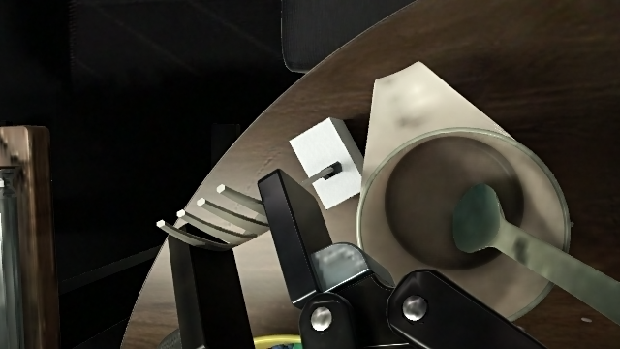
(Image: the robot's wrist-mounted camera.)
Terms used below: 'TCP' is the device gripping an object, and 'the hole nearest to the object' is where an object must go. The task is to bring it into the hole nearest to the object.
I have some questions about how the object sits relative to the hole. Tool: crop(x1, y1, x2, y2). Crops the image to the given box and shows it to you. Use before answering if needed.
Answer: crop(280, 130, 380, 230)
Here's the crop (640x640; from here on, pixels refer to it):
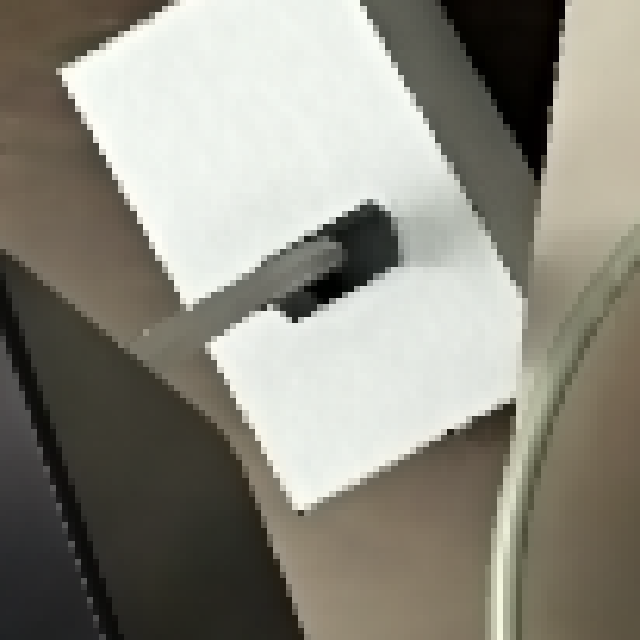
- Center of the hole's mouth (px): x=331, y=262
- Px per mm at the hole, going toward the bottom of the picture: 12.0
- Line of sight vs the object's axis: 11.8°
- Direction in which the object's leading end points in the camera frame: [0.20, -0.11, 0.97]
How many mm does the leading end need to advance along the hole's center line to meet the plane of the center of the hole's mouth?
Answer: Unclear when looking along the axis: probably 0 to 24 mm. A side view would settle it.
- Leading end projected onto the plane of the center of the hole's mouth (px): x=300, y=273
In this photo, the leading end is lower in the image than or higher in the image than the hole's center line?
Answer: Lower
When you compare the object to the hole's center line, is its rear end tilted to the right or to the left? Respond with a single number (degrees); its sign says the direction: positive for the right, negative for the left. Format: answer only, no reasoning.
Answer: 2.3
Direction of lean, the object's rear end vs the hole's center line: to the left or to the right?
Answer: Right
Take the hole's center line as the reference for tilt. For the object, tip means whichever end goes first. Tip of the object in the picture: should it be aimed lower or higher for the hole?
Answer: lower
